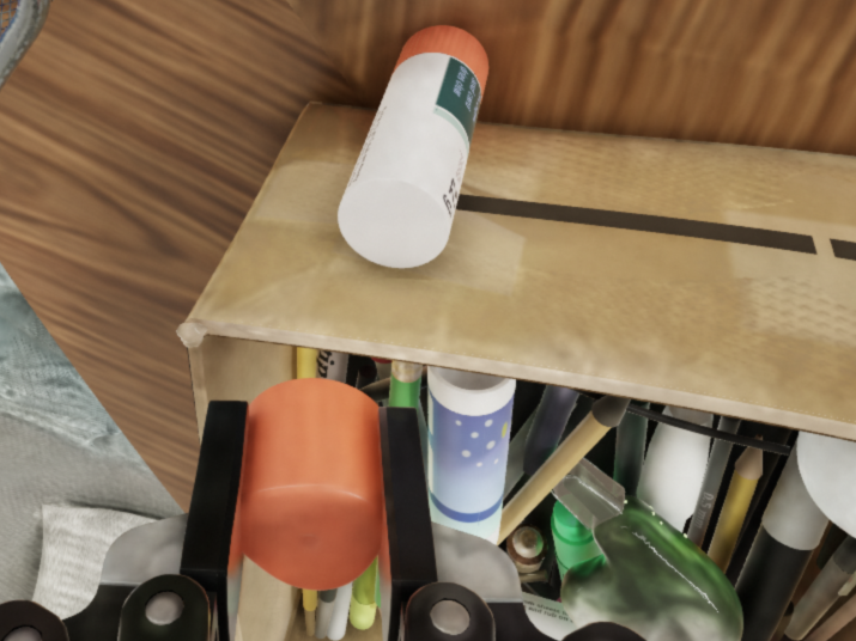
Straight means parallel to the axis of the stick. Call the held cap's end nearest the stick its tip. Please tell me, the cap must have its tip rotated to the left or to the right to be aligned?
To the right.
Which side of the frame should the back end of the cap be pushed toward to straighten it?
Left
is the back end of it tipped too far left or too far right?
right
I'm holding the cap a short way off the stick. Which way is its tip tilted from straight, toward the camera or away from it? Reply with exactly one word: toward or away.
away
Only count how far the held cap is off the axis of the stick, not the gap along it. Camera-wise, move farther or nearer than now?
Nearer
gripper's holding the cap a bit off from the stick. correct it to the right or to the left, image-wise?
to the right
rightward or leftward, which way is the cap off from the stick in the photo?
leftward
